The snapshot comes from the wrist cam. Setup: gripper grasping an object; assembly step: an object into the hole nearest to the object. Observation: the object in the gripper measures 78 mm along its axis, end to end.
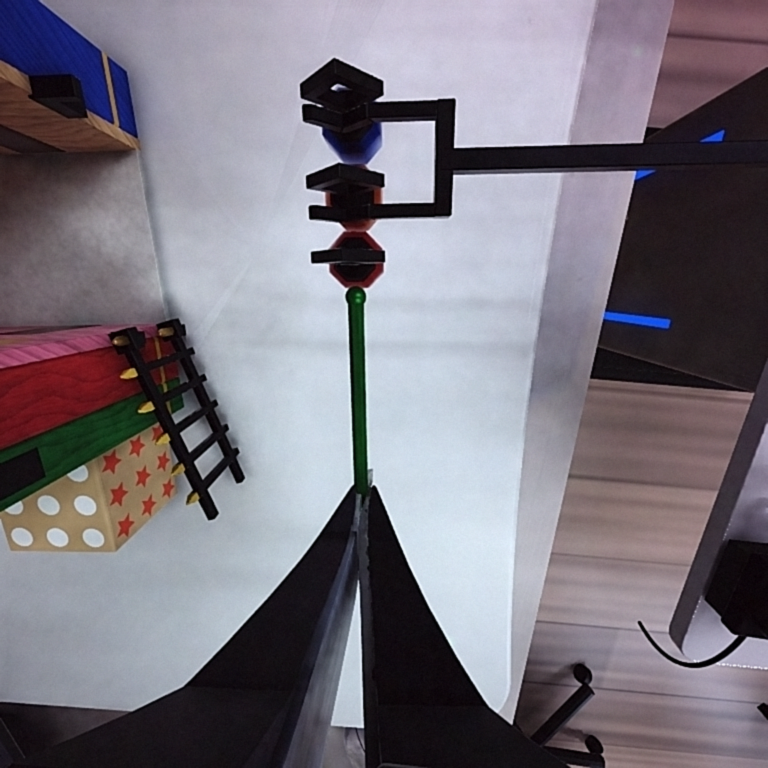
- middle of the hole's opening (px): (345, 188)
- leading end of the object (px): (355, 285)
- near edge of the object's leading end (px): (355, 286)
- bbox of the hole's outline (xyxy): [320, 181, 370, 193]
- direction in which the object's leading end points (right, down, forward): [-0.01, -0.96, -0.28]
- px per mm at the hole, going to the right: 4.2
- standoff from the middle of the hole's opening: 23 mm
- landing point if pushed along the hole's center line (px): (352, 184)
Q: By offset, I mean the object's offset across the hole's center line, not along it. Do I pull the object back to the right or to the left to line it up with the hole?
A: left
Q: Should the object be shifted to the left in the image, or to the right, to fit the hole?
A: It should be shifted to the left.
